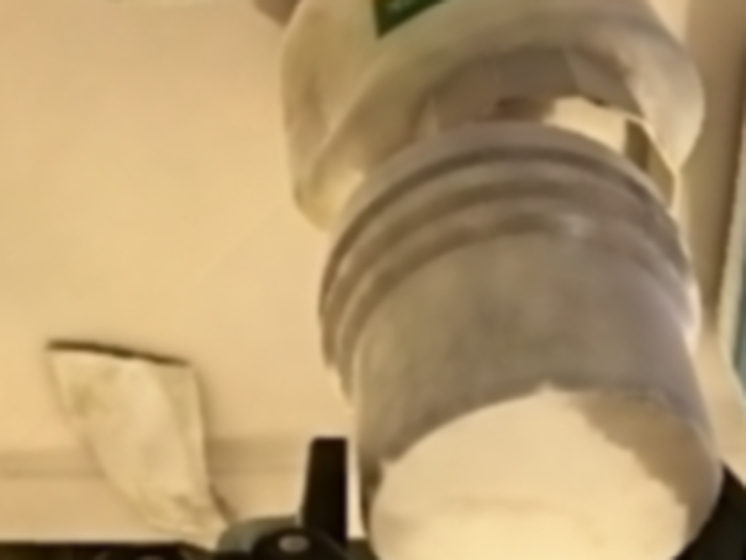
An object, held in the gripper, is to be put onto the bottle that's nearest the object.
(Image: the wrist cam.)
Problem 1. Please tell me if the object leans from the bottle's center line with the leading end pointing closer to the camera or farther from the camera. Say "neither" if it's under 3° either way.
neither

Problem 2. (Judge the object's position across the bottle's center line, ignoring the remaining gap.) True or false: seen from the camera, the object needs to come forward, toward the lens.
False

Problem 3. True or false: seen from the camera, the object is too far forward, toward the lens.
True

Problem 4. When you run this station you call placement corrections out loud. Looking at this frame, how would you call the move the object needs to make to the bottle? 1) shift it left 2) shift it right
2
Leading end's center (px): (502, 276)
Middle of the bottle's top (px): (547, 218)
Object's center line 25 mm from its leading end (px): (518, 356)
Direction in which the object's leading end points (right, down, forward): [0.01, -0.70, 0.72]
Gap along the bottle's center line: 26.2 mm
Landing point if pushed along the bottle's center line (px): (489, 208)
